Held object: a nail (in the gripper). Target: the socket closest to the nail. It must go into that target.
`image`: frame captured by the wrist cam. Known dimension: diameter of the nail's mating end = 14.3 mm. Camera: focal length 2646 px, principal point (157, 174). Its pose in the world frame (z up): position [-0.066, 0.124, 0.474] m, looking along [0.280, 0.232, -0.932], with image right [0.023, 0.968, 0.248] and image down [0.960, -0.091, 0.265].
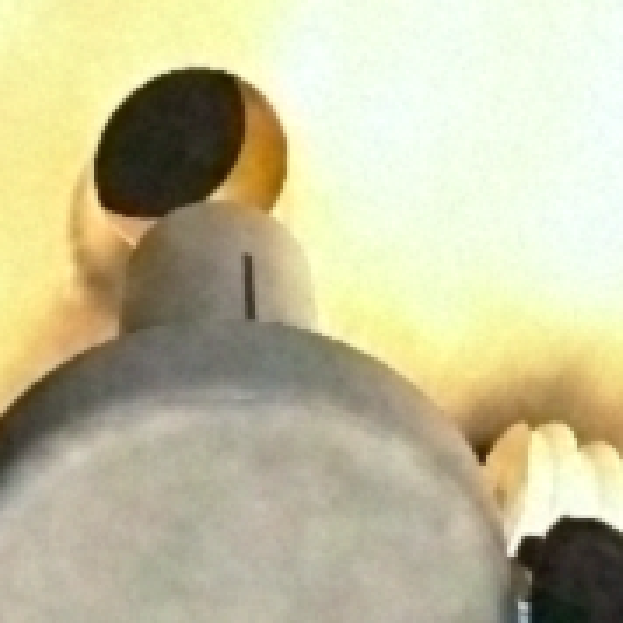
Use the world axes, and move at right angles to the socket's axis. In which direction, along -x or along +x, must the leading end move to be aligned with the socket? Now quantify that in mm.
-x, 6.7 mm

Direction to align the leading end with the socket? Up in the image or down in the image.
Up

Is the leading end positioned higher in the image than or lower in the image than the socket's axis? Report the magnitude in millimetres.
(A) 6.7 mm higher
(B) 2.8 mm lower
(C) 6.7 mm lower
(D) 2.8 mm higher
C

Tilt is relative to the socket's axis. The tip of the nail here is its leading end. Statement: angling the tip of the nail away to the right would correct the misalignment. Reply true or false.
false

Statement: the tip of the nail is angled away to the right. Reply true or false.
true

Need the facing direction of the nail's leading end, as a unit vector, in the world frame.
[-0.05, 0.26, -0.96]

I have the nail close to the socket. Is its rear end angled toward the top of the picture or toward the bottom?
Bottom

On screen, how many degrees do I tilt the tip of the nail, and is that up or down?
4°, down

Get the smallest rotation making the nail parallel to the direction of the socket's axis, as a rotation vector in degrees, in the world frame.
[-15, -3, 0]

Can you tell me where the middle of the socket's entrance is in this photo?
(192, 165)

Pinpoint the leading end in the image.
(218, 287)

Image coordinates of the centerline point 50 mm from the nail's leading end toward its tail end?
(224, 619)

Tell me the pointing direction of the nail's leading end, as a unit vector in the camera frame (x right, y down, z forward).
[0.02, -0.33, 0.94]

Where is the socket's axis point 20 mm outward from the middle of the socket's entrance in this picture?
(266, 240)

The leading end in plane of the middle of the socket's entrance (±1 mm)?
No

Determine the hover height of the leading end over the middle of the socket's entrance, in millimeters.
9.7 mm

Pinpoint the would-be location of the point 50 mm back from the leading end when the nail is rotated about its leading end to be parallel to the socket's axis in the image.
(457, 558)

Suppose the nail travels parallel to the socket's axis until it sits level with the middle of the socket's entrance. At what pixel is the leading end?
(184, 248)
